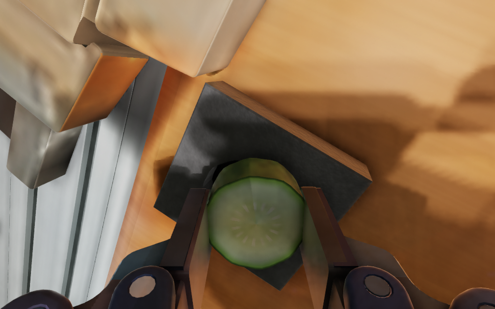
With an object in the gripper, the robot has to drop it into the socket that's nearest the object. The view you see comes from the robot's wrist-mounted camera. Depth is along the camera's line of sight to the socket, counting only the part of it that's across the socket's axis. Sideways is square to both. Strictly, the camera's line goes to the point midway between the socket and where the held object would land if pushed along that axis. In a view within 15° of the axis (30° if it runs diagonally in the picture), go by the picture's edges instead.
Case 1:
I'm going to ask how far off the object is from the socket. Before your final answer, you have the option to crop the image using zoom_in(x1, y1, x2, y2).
zoom_in(140, 60, 350, 270)
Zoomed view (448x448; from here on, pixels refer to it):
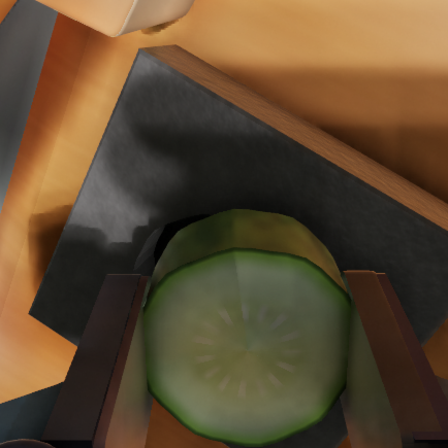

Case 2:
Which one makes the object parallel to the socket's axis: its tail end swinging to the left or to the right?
left

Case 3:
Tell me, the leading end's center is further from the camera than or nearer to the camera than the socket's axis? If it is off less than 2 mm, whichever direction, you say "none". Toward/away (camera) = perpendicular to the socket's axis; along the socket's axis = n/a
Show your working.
Leading end at (245, 295), socket at (216, 298)
Gap along the axis ≈ 11.8 mm
Pushed straight in, it lands at (259, 270)
Its miss has a component of 46.6 px nearer to the camera
Scale that way ≈ 3.98 px/mm
Offset = 46.6 / 3.98 = 11.7 mm
Answer: nearer

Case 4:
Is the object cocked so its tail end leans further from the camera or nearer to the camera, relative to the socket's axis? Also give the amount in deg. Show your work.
Leading end at (245, 295)
10 mm back along its center line: (246, 321)
If it were straight, that would be at (230, 321)
The difference has a component of 7.7 px nearer to the camera
At about 4.79 px/mm, that's 7.7 / 4.79 = 1.6 mm
Its tail end leans asin(1.6 / 10) = 9° that way, so its leading end points further from the camera
Answer: nearer, 9 degrees
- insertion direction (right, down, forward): [0.29, -0.30, 0.91]
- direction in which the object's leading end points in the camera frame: [0.01, -0.28, 0.96]
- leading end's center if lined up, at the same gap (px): (198, 325)
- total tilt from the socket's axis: 16 degrees
